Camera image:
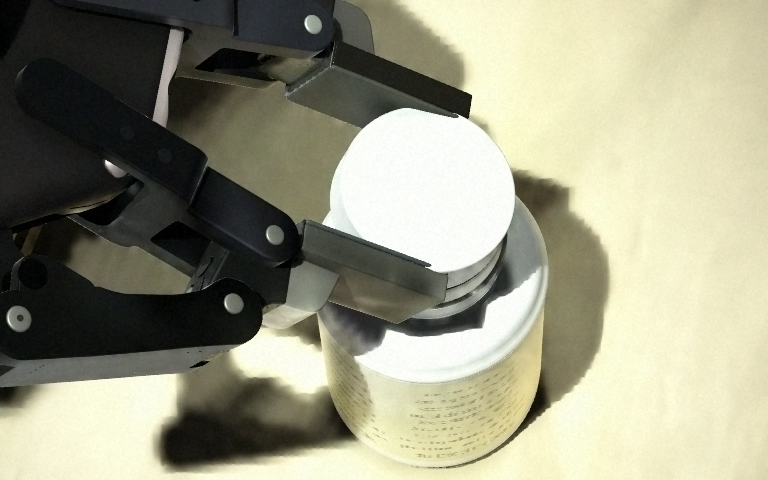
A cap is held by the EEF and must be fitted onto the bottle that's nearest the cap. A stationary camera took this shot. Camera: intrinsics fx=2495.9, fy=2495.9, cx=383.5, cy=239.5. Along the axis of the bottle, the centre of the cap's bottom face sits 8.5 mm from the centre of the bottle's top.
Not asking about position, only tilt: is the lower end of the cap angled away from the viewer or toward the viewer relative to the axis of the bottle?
away
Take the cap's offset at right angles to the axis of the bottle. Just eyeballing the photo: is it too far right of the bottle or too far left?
It's too far left.
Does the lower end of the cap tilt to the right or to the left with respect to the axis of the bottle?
left
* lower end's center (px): [418, 206]
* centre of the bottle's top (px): [426, 222]
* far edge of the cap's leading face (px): [415, 124]
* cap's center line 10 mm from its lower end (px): [427, 189]
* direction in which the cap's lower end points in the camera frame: [-0.20, 0.36, 0.91]
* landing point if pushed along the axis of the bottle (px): [418, 222]
